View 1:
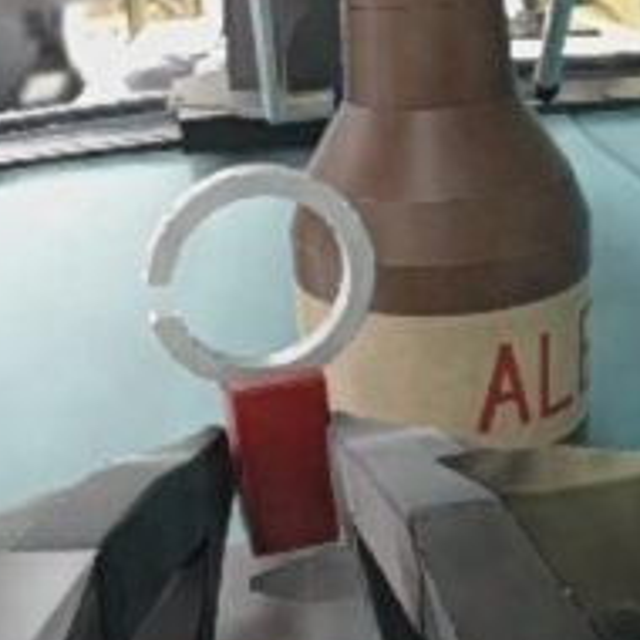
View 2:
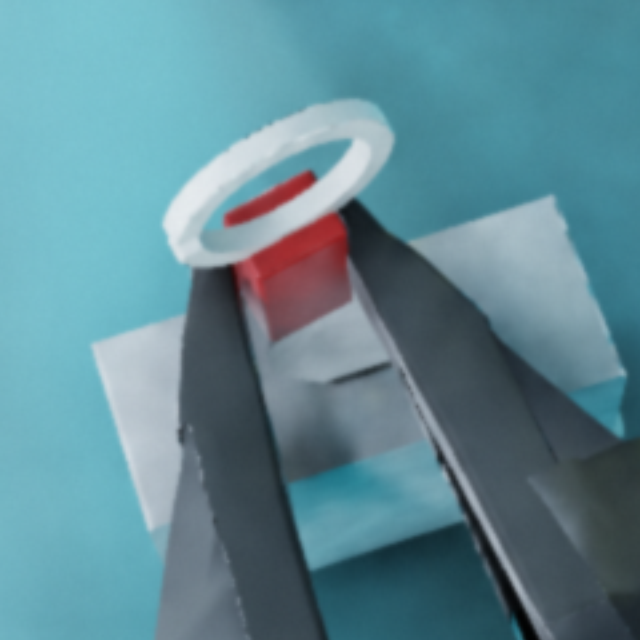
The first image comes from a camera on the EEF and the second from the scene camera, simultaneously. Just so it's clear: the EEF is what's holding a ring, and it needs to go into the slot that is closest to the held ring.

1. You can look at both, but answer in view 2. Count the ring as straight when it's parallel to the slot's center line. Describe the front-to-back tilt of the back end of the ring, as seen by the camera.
Leaning toward the camera
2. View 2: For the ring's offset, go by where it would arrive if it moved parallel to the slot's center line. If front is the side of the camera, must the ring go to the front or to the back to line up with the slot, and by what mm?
To the front, 6 mm.
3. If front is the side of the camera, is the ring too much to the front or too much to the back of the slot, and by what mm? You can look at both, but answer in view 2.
Too much to the back, 6 mm.
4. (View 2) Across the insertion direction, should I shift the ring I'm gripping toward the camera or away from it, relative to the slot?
I should shift it toward the camera.
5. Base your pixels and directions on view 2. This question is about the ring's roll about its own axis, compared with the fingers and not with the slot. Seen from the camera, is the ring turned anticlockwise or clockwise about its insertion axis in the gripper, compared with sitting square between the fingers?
Anticlockwise
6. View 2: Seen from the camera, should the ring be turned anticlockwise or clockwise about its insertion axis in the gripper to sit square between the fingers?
Clockwise
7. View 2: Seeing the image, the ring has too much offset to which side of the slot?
The left
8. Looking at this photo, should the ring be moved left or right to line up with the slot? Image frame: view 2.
It should be moved right.
